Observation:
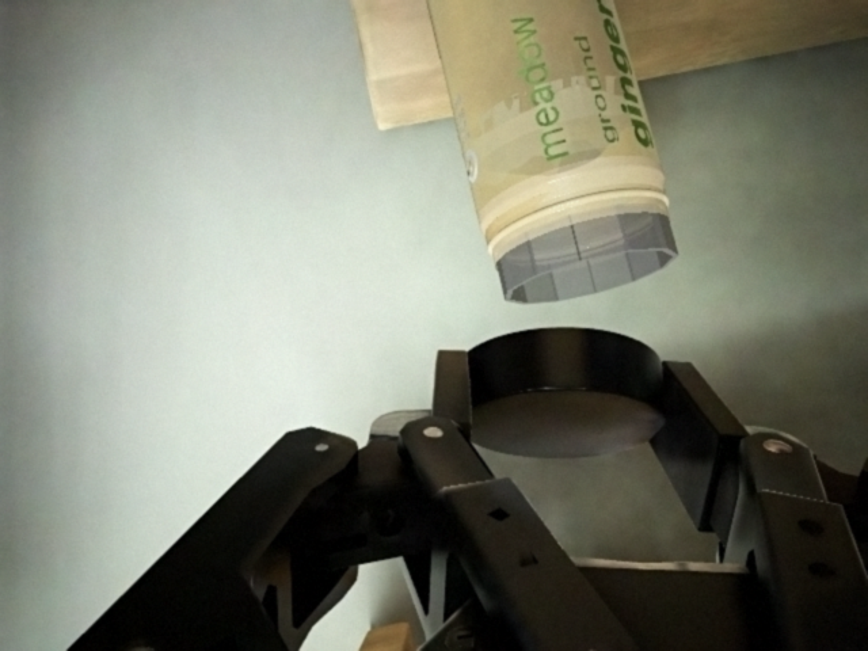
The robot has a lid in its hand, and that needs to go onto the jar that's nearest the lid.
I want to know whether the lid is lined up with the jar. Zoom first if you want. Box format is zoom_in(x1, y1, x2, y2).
zoom_in(230, 70, 760, 600)
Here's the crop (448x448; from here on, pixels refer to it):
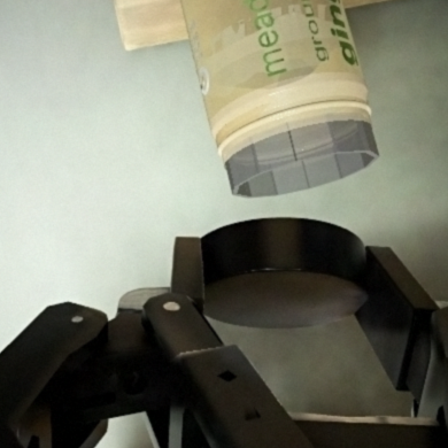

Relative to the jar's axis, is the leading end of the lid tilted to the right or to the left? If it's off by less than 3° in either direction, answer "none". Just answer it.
right

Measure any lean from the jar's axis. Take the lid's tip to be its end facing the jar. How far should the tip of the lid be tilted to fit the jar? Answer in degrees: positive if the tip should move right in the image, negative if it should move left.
-9°

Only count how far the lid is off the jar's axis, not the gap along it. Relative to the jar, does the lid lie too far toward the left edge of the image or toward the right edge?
It lies too far toward the left edge.

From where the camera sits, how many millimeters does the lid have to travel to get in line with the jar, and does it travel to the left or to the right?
13.0 mm, to the right

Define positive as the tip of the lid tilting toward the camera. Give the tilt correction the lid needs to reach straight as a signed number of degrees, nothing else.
19

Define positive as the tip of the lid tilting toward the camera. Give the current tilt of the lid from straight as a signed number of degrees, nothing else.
-19
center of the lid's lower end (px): (276, 256)
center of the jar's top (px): (303, 176)
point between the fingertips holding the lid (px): (275, 269)
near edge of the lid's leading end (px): (268, 217)
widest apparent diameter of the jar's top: 151 px
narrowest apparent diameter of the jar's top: 30 px
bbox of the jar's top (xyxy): [232, 150, 378, 197]
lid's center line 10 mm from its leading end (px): (277, 289)
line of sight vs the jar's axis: 78°
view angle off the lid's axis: 66°
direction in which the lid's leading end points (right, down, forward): [0.04, -0.89, 0.46]
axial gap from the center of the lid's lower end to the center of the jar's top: 20.8 mm
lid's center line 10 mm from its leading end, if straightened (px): (284, 290)
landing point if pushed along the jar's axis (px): (259, 186)
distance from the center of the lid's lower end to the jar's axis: 13.1 mm
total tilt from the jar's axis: 21°
